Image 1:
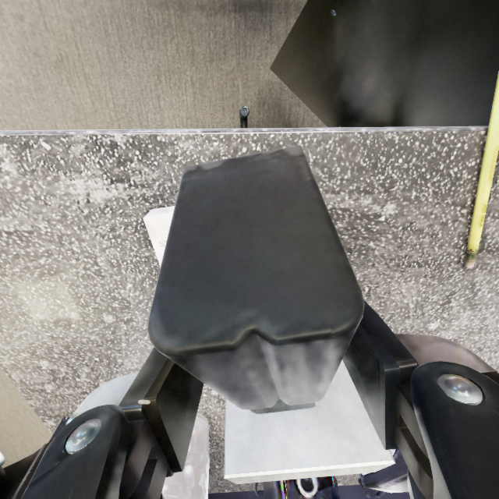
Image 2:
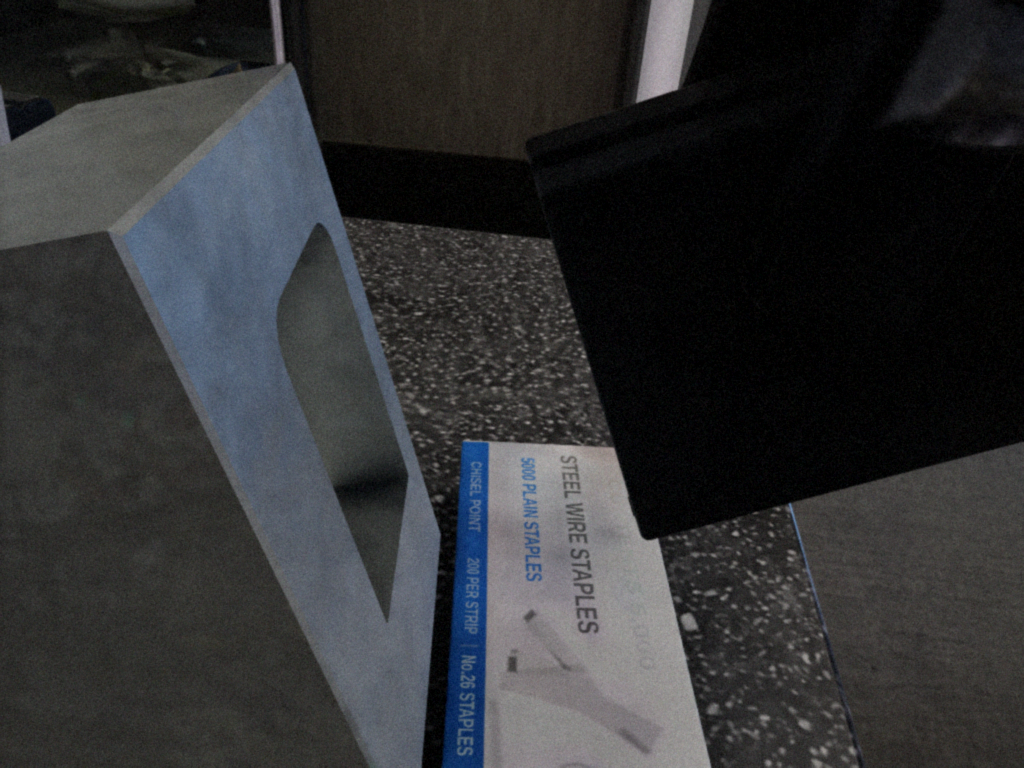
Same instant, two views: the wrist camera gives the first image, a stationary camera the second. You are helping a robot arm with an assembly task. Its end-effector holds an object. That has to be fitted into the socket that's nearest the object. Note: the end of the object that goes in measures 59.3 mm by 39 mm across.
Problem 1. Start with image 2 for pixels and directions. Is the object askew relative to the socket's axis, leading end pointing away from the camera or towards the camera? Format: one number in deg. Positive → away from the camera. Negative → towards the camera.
2

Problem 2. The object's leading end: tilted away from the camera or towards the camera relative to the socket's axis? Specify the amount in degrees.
away, 2°

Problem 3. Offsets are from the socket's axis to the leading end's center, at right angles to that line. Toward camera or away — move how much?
2.5 mm away from the camera.

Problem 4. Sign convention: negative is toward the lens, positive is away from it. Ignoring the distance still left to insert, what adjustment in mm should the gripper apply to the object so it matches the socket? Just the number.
2.5

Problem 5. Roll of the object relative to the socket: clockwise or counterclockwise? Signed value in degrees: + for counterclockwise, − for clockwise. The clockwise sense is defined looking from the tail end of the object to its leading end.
-1

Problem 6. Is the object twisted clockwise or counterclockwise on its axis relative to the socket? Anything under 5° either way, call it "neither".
neither

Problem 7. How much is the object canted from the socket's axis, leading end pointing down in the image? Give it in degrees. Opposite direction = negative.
7

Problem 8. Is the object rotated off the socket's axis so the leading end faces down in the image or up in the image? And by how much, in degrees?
down, 7°
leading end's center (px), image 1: (271,331)
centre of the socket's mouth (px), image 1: (276,352)
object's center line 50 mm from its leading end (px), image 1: (257,269)
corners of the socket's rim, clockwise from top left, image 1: (242,312), (299,306), (324,407), (245,415)
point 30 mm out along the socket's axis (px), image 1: (274,326)
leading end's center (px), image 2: (578,336)
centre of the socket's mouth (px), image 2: (354,416)
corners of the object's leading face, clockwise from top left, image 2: (517,132), (603,412), (640,544), (537,210)
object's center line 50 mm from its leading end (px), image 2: (885,243)
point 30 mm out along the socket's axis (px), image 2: (527,389)
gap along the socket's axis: 39.8 mm
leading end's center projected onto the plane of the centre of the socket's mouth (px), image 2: (343,374)
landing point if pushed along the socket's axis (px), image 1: (275,365)

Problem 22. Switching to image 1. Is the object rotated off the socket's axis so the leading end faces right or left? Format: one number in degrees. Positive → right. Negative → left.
2

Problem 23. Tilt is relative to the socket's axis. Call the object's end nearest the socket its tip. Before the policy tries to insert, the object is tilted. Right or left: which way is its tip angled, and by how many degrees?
Right, 2 degrees
